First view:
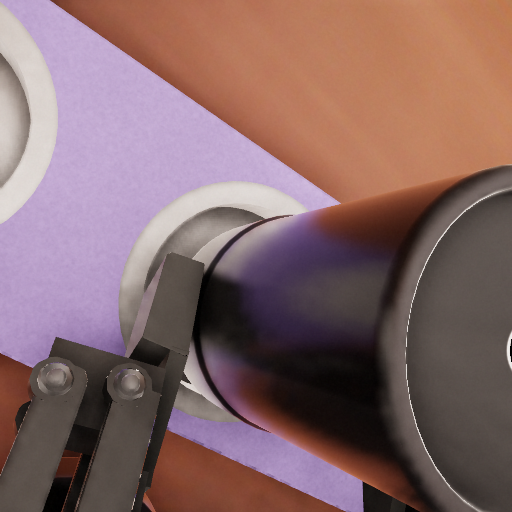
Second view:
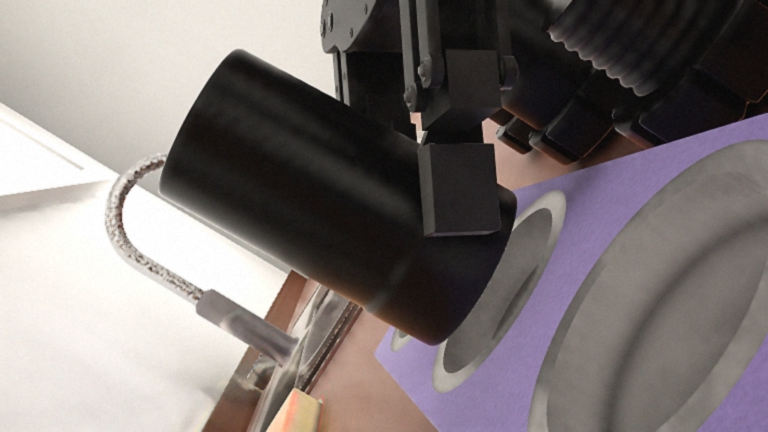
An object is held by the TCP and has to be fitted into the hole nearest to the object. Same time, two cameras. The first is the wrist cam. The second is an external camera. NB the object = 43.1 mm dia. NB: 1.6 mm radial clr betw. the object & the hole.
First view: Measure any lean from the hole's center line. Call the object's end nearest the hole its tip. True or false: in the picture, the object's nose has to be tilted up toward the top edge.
True
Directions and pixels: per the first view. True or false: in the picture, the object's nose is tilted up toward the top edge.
False
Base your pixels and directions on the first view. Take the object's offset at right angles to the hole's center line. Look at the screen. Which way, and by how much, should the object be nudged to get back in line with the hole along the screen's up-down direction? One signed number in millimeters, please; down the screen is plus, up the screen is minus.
-2.5 mm
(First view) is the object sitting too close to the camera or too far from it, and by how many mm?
too far from the camera, 3.8 mm
